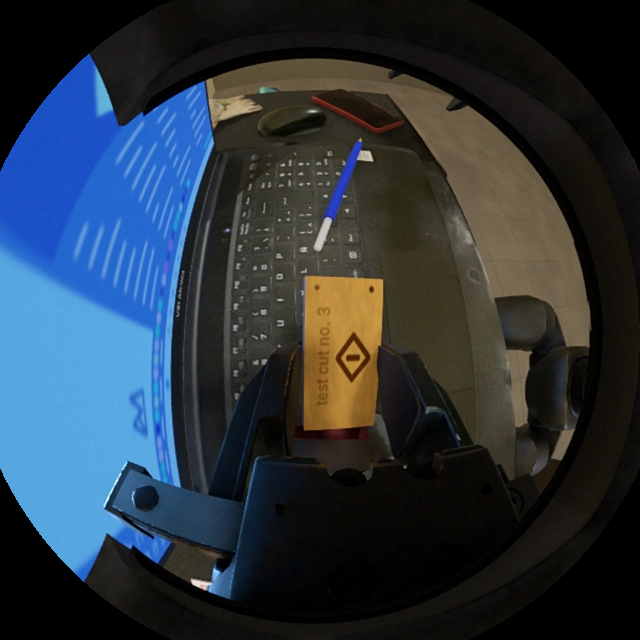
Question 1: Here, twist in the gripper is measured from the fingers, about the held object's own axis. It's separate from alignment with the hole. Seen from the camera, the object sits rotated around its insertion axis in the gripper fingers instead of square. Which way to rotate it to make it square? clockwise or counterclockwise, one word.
clockwise

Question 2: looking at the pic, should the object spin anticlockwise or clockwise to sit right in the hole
clockwise

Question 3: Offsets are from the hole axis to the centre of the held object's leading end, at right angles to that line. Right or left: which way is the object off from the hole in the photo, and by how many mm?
Right, 5.1 mm

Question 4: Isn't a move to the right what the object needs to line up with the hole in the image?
No

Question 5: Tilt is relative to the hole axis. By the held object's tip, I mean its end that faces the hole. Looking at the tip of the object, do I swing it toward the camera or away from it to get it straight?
Away

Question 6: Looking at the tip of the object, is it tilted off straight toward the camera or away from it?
Toward
